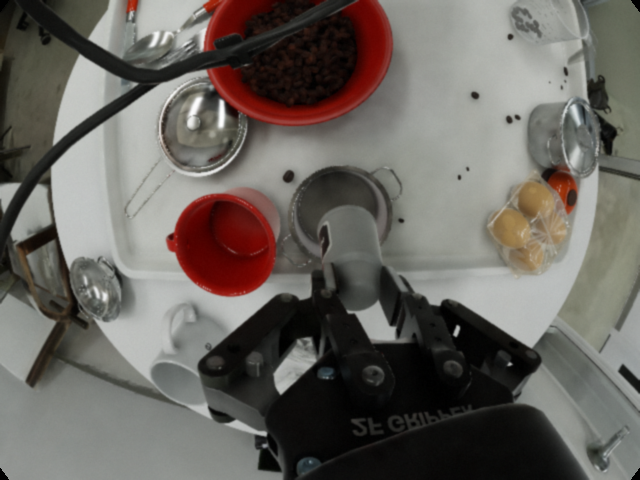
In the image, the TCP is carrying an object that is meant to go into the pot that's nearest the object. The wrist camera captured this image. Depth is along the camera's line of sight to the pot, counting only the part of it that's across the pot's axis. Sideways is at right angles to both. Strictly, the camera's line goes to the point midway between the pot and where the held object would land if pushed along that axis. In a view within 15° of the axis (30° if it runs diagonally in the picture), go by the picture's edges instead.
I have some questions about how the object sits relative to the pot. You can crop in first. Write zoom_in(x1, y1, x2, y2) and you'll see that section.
zoom_in(230, 90, 450, 310)
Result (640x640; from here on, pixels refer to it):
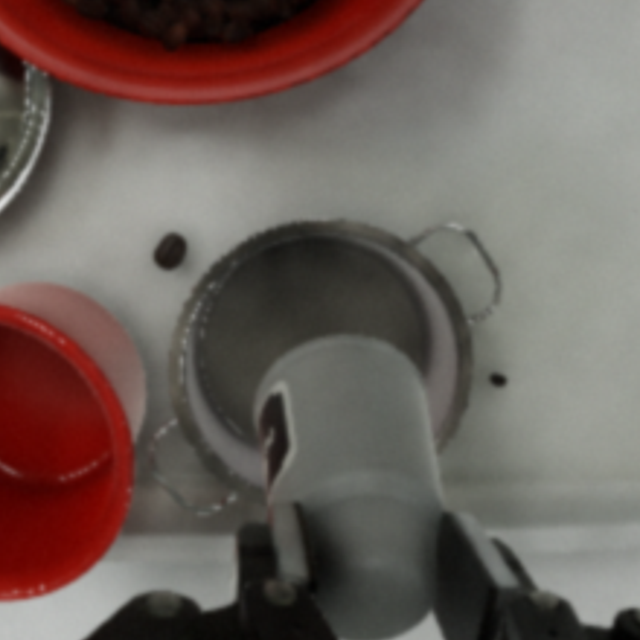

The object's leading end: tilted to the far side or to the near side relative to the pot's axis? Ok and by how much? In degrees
17° to the near side

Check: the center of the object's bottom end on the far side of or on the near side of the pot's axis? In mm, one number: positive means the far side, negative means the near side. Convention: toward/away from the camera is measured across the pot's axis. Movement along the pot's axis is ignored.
0.0

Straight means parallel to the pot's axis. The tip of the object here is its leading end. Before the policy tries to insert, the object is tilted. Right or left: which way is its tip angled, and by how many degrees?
Right, 9 degrees

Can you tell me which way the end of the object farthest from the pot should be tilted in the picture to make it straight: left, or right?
Right
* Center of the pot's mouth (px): (323, 374)
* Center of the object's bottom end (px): (340, 408)
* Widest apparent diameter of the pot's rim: 280 px
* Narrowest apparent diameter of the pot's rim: 269 px
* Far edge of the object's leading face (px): (371, 468)
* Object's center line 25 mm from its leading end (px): (350, 467)
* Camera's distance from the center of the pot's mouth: 25.1 cm
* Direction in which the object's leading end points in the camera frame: [-0.01, -0.61, 0.80]
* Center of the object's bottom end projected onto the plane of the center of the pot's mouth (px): (324, 373)
